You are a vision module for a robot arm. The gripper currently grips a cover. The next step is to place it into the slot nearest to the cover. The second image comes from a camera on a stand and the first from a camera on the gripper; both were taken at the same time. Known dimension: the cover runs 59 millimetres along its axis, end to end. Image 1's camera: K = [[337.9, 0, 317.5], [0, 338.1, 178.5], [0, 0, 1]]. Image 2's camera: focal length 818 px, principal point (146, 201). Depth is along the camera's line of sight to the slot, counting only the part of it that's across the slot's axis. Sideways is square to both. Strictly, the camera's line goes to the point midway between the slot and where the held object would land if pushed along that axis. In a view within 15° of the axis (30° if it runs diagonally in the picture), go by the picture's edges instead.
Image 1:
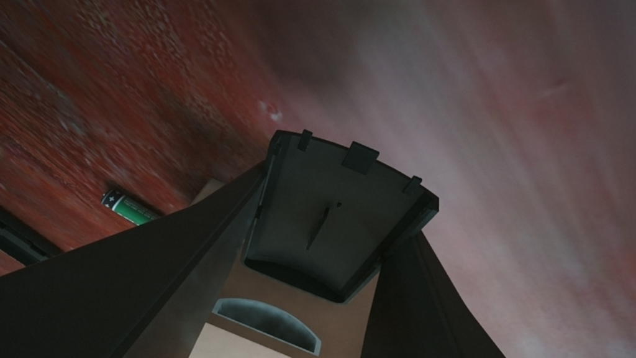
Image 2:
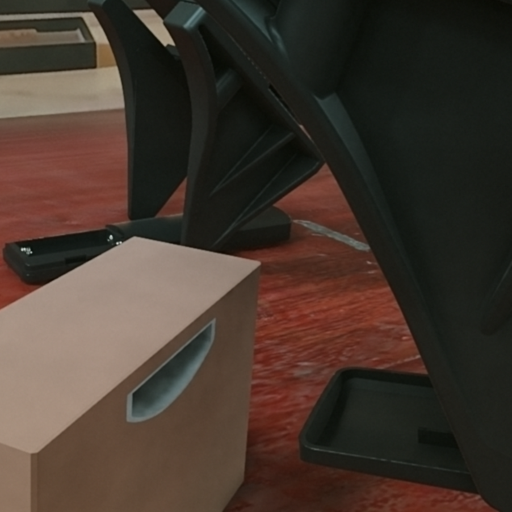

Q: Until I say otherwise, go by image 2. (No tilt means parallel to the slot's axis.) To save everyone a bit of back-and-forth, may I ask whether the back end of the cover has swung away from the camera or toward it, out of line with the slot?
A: Toward
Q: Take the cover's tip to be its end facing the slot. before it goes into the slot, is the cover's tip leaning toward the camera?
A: no
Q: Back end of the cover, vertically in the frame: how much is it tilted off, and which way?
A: 7°, up
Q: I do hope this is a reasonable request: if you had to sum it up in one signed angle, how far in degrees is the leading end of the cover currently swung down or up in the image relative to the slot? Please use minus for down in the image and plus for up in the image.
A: -7°
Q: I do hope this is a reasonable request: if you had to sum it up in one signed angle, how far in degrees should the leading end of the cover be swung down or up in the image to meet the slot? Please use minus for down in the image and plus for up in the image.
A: +7°
